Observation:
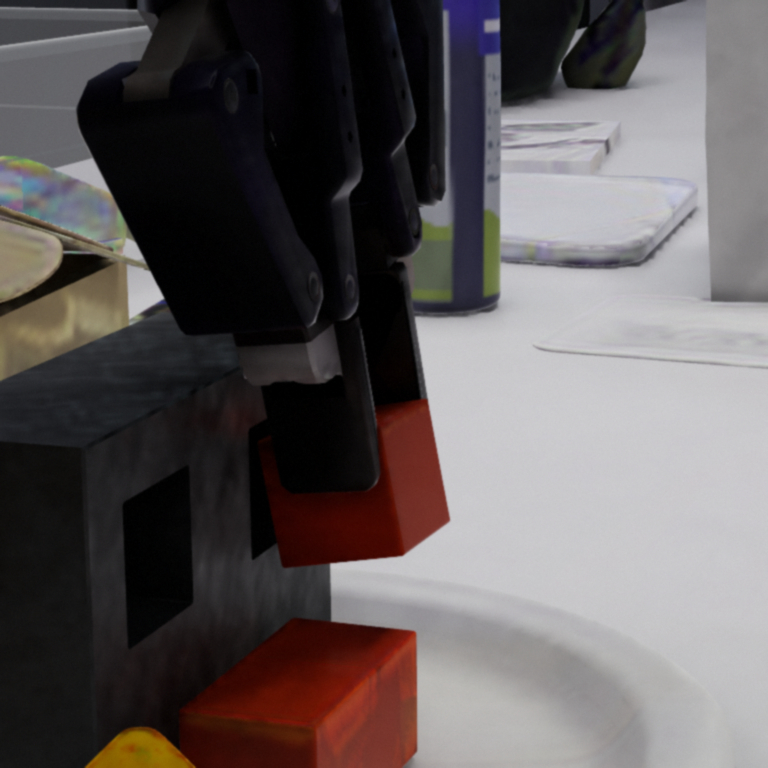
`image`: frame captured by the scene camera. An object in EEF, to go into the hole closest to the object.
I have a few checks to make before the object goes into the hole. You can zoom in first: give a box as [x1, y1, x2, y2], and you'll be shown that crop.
[140, 280, 500, 640]
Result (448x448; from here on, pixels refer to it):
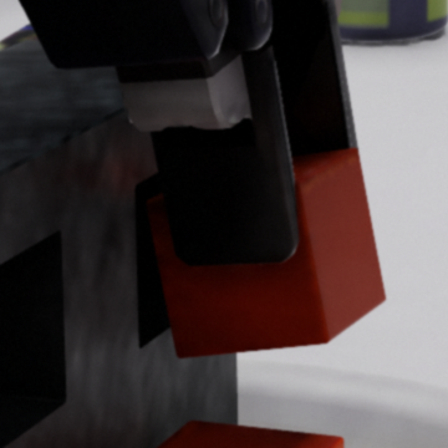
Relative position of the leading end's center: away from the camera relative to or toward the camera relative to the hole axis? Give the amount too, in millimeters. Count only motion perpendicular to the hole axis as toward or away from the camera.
Toward, 1.2 mm
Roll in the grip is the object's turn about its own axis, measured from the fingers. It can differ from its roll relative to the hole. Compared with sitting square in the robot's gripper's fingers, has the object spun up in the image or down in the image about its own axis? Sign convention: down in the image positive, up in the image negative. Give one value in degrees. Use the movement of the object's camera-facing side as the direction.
-9
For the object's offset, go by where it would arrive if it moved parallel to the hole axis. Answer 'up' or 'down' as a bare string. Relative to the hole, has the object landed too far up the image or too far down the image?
down
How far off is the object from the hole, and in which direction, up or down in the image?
2.1 mm down
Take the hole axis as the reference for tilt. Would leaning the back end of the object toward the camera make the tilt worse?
Yes
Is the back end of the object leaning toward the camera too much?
Yes
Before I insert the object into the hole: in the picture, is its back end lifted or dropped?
Lifted
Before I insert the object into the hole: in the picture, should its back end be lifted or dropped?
Dropped
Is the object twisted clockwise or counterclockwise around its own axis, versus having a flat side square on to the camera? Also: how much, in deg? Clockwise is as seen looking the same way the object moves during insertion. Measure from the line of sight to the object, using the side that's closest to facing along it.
Counterclockwise, 11°
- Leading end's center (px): (194, 260)
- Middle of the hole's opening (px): (170, 246)
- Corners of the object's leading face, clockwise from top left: (143, 200), (211, 165), (241, 316), (175, 360)
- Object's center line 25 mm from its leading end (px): (325, 245)
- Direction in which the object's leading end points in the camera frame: [-0.91, 0.12, 0.40]
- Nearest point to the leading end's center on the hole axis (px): (197, 248)
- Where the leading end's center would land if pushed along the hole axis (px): (166, 258)
